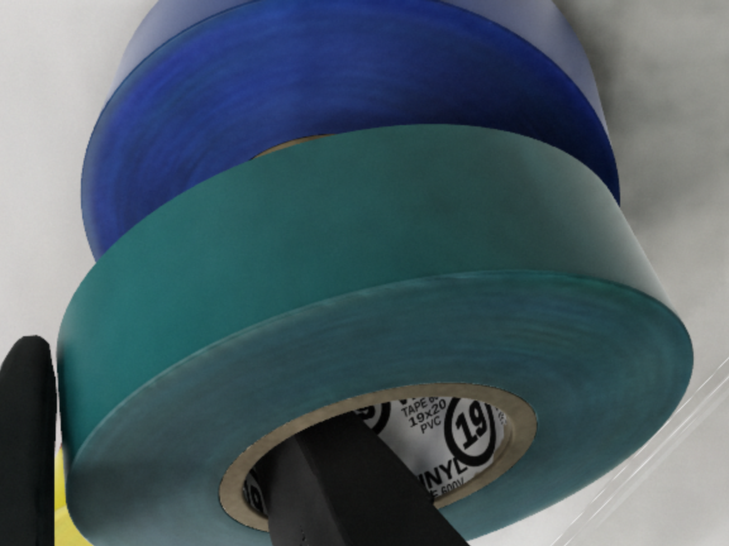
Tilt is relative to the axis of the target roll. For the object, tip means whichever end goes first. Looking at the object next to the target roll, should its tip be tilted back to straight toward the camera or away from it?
Its tip should be tilted back away from the camera.
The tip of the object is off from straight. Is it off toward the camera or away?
toward
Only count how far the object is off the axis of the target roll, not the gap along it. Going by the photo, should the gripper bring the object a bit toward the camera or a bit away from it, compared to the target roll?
A bit away from the camera, 0.7 mm.
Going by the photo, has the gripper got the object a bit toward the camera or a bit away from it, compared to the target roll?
A bit toward the camera, 0.7 mm.
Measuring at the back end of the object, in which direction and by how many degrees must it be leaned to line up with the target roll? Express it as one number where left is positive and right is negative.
+16°
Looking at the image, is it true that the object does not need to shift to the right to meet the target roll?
Yes
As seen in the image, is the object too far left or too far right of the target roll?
Too far right
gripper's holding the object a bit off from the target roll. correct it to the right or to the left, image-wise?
to the left
